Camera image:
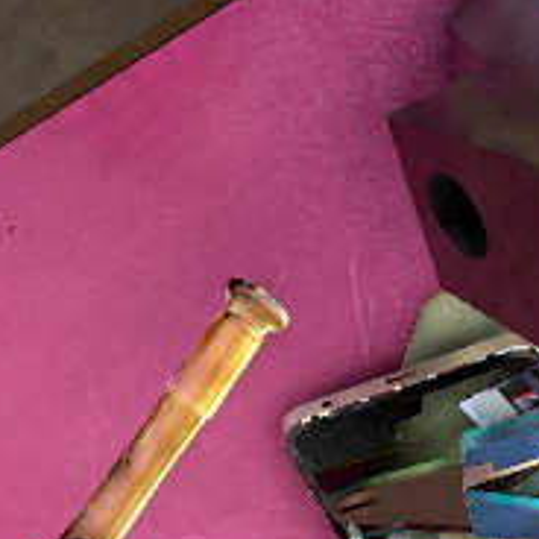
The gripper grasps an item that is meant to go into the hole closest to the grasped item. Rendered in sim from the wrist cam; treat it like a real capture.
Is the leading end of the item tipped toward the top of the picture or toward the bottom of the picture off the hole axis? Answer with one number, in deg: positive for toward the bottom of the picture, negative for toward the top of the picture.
-26

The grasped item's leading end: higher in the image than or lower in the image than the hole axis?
Higher

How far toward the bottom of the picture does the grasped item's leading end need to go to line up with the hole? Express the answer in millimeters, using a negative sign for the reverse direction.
+3.1

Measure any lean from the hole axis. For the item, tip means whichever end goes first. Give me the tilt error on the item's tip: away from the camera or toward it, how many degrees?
Away from the camera, 8°

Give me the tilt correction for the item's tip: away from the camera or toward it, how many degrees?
Toward the camera, 8°

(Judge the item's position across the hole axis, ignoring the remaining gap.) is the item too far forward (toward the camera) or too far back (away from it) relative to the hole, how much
too far back, 11.8 mm

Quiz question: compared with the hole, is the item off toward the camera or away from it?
Away from it
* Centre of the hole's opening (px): [456, 215]
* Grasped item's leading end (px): [261, 296]
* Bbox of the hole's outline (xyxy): [427, 171, 488, 259]
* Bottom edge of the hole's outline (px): [481, 260]
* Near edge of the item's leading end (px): [270, 289]
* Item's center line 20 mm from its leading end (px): [196, 388]
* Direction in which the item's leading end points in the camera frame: [0.56, -0.70, 0.43]
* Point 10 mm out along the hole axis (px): [410, 239]
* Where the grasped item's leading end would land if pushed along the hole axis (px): [426, 212]
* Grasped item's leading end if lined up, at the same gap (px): [280, 307]
